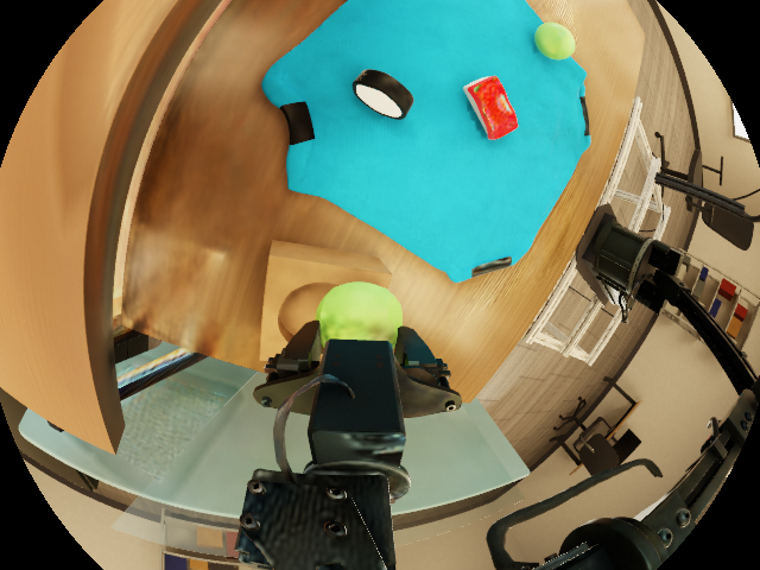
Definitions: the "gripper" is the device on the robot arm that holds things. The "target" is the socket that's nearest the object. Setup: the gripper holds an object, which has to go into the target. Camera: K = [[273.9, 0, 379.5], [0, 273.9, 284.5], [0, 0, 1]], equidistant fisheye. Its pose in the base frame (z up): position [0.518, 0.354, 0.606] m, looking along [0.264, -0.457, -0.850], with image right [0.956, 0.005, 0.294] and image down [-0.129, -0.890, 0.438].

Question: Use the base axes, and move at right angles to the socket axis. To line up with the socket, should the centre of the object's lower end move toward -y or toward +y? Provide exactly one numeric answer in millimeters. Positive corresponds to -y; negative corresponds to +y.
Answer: 5.1
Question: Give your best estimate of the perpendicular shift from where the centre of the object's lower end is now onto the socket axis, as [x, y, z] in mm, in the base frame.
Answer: [-27.4, -5.1, 0.0]
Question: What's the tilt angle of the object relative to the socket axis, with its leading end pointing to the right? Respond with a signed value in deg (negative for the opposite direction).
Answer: 14
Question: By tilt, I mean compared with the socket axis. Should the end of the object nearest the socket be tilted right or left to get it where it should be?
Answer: left
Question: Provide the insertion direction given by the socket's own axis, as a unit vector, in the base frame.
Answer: [0.00, 0.00, -1.00]
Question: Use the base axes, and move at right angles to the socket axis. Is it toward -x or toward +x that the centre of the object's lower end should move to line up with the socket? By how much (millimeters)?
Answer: -x, 27.4 mm
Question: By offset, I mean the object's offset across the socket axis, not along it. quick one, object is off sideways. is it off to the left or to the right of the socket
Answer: to the right
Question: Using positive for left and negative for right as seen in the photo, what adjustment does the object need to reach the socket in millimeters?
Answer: +27.8 mm
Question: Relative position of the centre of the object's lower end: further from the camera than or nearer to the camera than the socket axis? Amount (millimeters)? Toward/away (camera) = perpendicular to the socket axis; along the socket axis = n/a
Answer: Nearer, 0.3 mm
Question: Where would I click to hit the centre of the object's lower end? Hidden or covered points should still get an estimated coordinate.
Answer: [359, 321]
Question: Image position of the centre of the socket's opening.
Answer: [320, 321]
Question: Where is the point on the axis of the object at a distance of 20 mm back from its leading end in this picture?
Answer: [359, 338]
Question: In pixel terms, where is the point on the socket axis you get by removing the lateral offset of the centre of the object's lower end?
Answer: [322, 333]
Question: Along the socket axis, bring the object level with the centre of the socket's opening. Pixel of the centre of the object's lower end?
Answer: [355, 310]
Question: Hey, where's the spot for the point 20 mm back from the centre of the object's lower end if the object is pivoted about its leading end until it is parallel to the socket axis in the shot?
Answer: [366, 337]
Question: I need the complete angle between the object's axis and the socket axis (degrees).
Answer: 14°
